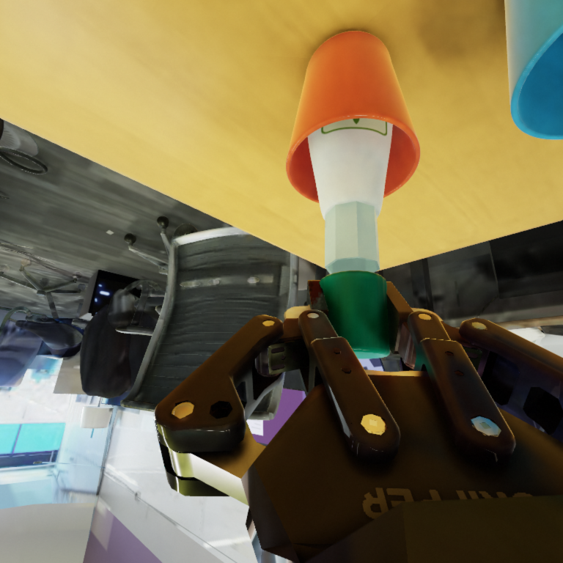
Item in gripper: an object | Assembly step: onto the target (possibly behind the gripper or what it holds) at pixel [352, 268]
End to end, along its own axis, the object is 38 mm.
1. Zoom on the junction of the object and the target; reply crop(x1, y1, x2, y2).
crop(270, 240, 400, 370)
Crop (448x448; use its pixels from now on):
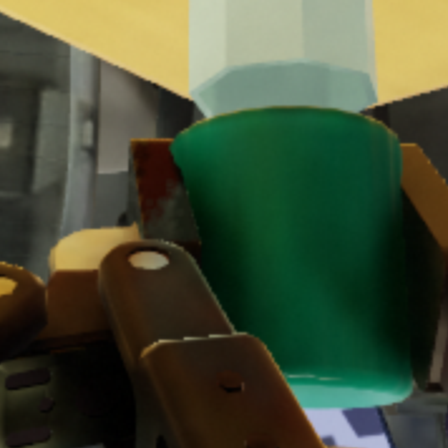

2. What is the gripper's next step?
It's lined up and straight, so push it straight on.
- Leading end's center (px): [281, 143]
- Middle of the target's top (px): [282, 98]
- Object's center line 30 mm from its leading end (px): [288, 339]
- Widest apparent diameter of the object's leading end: 231 px
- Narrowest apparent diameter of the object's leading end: 77 px
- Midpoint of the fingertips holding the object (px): [264, 195]
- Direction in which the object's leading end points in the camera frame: [0.05, -0.94, 0.34]
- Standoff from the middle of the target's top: 7 mm
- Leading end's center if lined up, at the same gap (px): [284, 142]
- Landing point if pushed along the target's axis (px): [280, 99]
